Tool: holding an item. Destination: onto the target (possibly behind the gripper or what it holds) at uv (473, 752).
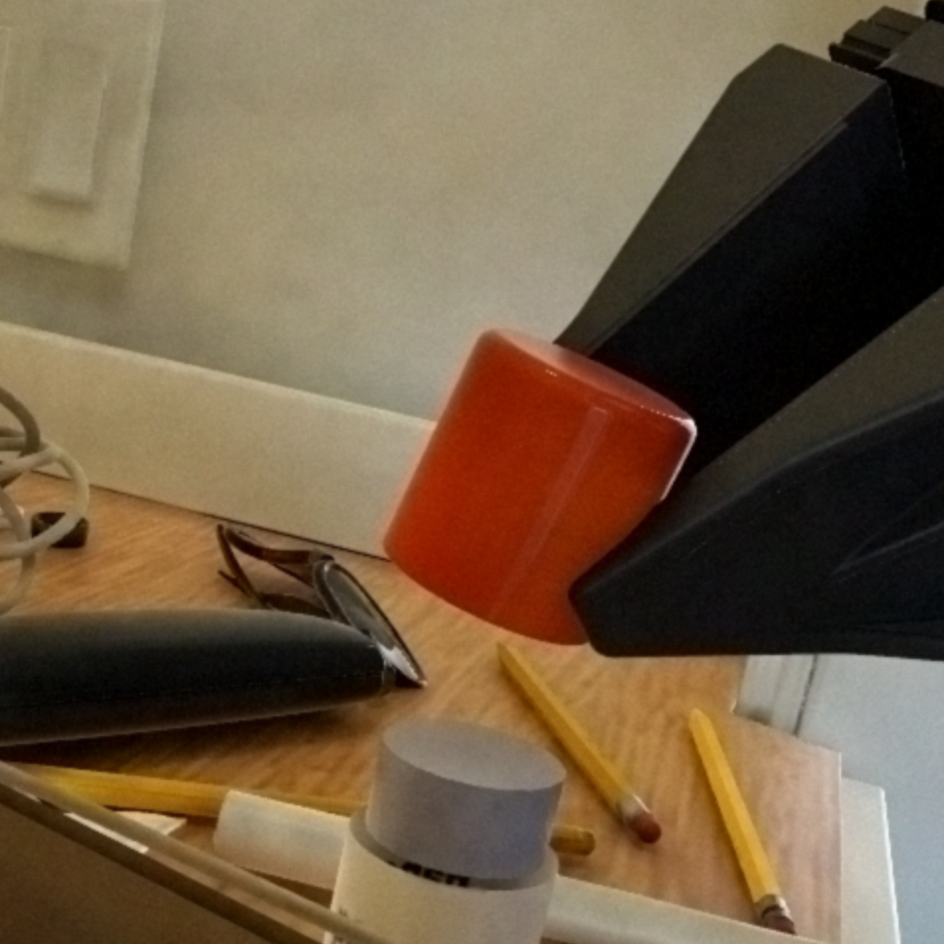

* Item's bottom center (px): (487, 589)
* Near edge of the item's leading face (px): (478, 619)
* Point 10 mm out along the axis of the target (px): (491, 672)
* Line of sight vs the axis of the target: 71°
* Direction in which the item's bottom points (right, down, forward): [-0.39, 0.86, 0.31]
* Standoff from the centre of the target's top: 18.7 mm
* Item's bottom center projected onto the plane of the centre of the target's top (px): (454, 738)

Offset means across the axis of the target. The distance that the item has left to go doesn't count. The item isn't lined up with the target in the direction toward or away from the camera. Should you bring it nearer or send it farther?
Nearer

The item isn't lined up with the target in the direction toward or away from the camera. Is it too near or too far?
Too far

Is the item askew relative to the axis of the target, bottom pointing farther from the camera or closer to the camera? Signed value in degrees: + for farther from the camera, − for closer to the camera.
2

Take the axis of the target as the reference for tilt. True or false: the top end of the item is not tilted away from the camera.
True

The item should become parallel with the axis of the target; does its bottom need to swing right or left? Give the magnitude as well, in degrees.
13° right
